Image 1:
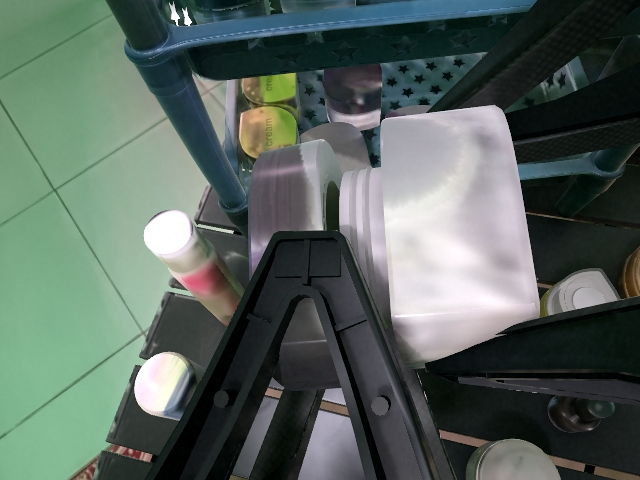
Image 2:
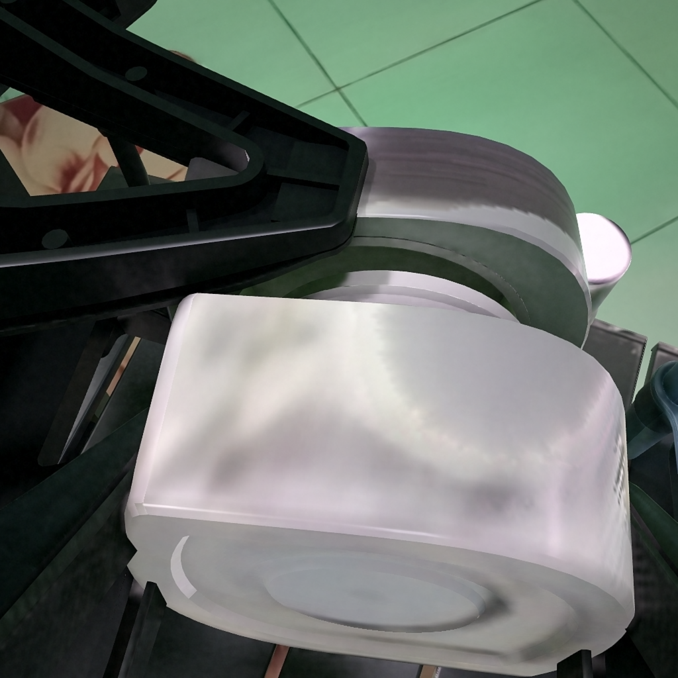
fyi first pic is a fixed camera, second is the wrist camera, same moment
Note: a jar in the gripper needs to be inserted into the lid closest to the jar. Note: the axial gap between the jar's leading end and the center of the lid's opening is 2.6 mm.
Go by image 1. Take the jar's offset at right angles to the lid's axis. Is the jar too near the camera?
No
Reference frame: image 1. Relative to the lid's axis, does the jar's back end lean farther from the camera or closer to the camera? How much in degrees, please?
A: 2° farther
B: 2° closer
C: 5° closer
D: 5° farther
B
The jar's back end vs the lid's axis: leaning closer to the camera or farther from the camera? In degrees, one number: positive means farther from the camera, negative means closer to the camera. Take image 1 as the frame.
-2
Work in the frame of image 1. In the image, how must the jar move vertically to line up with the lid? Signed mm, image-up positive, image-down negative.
-2.7 mm
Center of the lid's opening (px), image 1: (345, 262)
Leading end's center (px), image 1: (355, 249)
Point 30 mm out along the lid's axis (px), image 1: (481, 243)
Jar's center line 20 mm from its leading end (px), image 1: (445, 240)
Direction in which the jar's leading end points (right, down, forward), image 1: [-0.97, 0.10, 0.23]
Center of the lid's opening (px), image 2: (373, 338)
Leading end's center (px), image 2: (394, 356)
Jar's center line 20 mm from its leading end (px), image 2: (379, 498)
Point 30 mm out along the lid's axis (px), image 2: (360, 561)
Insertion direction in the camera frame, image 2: [0.07, -0.84, 0.54]
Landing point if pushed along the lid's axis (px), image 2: (394, 340)
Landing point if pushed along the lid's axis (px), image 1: (344, 250)
